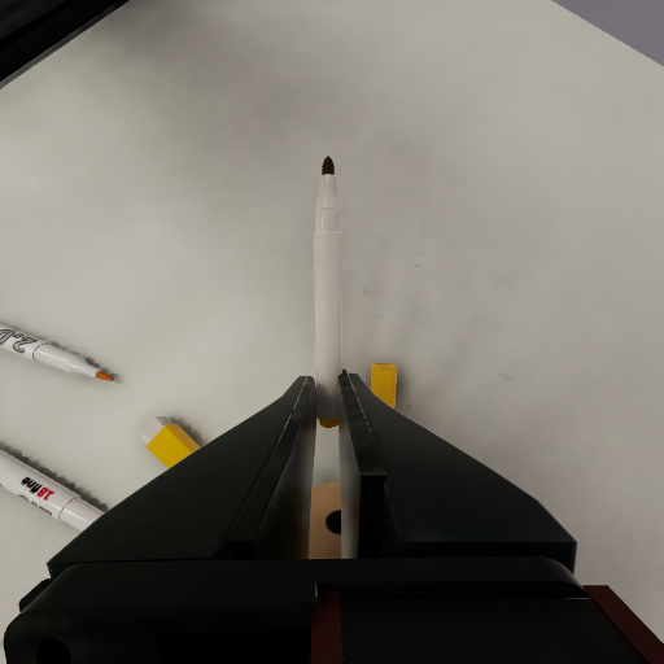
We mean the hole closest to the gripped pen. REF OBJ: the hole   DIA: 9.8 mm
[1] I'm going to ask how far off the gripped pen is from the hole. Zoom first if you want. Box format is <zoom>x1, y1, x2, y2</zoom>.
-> <zoom>250, 320, 490, 560</zoom>
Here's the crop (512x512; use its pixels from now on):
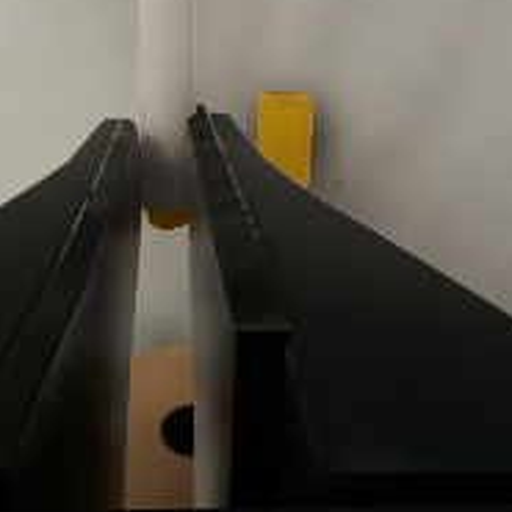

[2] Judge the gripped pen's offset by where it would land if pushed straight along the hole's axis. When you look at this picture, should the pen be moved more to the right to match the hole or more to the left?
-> right

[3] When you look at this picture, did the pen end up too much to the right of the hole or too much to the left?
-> left

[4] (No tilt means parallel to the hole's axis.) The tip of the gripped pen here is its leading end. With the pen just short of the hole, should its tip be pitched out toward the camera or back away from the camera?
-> Out toward the camera

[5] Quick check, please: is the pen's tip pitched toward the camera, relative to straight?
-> No

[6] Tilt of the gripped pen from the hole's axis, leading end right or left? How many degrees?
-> Left, 1°

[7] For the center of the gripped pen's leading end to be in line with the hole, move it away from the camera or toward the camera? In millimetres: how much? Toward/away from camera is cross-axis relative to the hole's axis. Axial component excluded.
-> Toward, 8 mm

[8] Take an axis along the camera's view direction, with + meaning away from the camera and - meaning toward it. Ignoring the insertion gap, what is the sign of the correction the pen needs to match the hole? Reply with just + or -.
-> -
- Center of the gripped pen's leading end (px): (168, 220)
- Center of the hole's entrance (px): (192, 429)
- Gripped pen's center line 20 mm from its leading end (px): (167, 111)
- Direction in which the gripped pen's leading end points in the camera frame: [0.00, 0.97, 0.26]
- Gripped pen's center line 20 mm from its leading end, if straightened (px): (166, 109)
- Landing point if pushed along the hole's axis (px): (171, 392)
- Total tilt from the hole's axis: 2°
